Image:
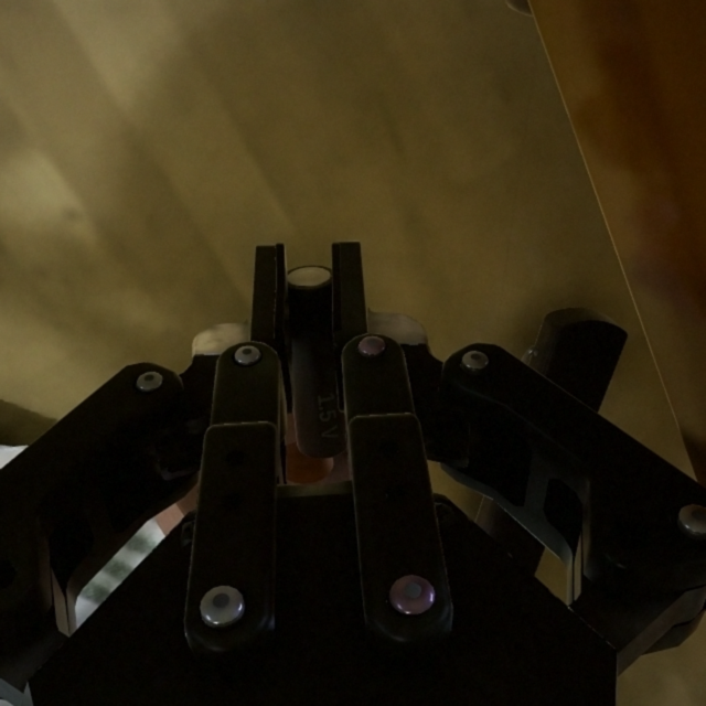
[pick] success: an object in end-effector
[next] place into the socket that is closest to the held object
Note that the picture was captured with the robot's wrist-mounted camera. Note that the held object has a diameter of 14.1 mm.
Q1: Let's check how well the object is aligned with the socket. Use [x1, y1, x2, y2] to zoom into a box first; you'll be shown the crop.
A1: [220, 310, 470, 560]
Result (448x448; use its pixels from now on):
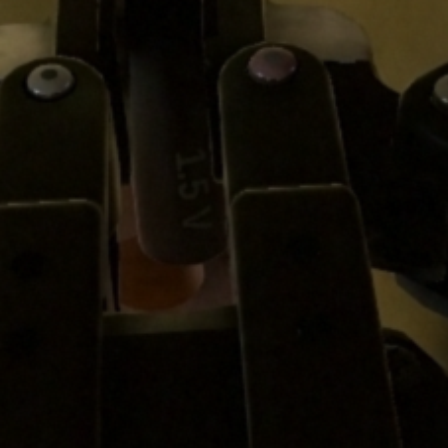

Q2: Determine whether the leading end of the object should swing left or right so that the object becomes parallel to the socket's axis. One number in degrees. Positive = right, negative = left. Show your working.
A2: Leading end at [187, 245]
30 mm back along its center line: [171, 72]
If it were straight, that would be at [193, 91]
The difference has a component of 22.4 px left
At about 7.28 px/mm, that's 22.4 / 7.28 = 3.1 mm
Its rear end leans asin(3.1 / 30) = 6° that way, so its leading end points right
Final answer: -6

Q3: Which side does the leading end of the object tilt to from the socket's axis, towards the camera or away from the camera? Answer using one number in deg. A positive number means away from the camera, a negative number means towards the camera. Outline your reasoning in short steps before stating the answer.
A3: Leading end at [187, 245]
30 mm back along its center line: [171, 72]
If it were straight, that would be at [193, 91]
The difference has a component of 20.8 px away from the camera
At about 4.65 px/mm, that's 20.8 / 4.65 = 4.5 mm
Its rear end leans asin(4.5 / 30) = 9° that way, so its leading end points towards the camera
Final answer: -9

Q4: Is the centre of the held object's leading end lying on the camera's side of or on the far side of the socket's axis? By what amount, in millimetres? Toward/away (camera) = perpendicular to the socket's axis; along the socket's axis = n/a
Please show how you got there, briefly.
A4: Leading end at [187, 245], socket at [151, 271]
Gap along the axis ≈ 0.8 mm
Pushed straight in, it lands at [186, 249]
Its miss has a component of 22.8 px away from the camera
Scale that way ≈ 4.94 px/mm
Offset = 22.8 / 4.94 = 4.6 mm
Final answer: Far side, 4.6 mm
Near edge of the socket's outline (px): [150, 310]
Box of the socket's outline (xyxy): [100, 234, 203, 310]
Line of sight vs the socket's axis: 43°
